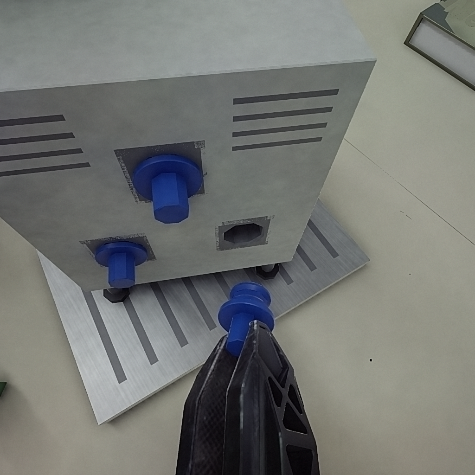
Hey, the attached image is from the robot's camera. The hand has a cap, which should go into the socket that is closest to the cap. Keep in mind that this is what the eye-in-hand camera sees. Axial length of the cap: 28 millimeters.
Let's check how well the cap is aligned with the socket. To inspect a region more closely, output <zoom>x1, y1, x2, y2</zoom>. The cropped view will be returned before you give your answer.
<zoom>160, 190, 390, 420</zoom>
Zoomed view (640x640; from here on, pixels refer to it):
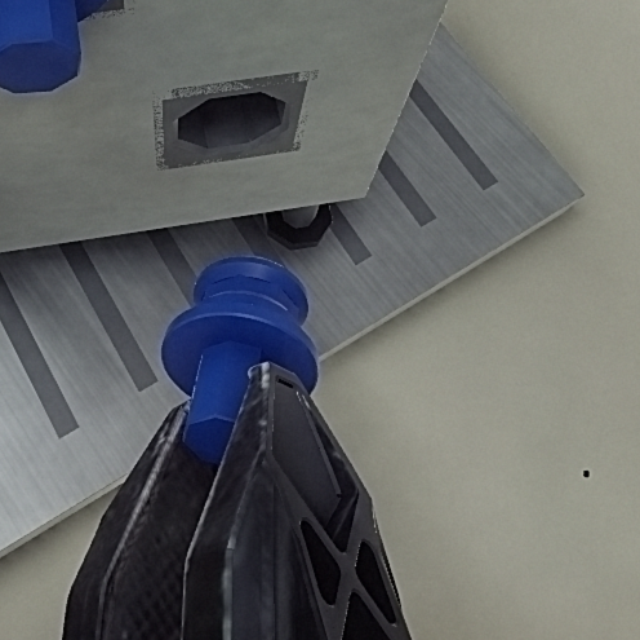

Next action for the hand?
Swing the cap's rear end 16° to the right and 27° further from the camera, pivoting on its leading end. Shift the cap 2.0 mm to the right and 0.7 mm further from the camera. Then push it straight in.

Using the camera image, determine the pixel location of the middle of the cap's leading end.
(253, 288)

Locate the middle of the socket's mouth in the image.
(231, 125)

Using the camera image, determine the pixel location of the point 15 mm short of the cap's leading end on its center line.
(238, 365)

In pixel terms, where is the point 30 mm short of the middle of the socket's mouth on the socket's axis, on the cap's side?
(266, 289)

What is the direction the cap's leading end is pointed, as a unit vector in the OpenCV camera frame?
[0.17, -0.61, 0.78]

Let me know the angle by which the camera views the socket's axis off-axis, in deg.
62

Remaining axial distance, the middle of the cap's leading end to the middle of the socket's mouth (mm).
29.6 mm

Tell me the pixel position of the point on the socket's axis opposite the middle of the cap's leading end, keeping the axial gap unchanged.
(265, 287)

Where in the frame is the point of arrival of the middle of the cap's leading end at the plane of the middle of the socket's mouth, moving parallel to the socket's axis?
(220, 125)
